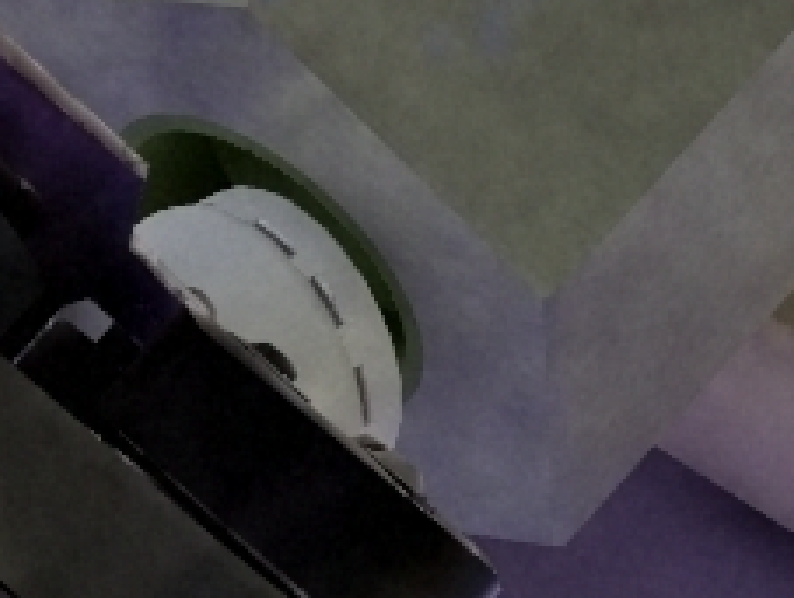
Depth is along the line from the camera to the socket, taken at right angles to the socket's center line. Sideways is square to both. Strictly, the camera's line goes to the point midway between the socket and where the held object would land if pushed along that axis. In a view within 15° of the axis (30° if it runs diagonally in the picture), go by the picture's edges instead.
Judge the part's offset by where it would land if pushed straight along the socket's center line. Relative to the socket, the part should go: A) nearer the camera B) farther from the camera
B
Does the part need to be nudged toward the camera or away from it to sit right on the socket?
Away from it
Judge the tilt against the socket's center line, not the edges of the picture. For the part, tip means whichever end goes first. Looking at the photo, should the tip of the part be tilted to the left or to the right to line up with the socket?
To the left.
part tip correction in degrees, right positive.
-16
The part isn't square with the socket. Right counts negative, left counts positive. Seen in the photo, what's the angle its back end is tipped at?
16°
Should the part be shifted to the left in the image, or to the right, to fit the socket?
It should be shifted to the left.
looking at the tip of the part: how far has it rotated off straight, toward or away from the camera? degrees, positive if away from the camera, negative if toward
+5°
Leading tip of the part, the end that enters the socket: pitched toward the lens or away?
Away
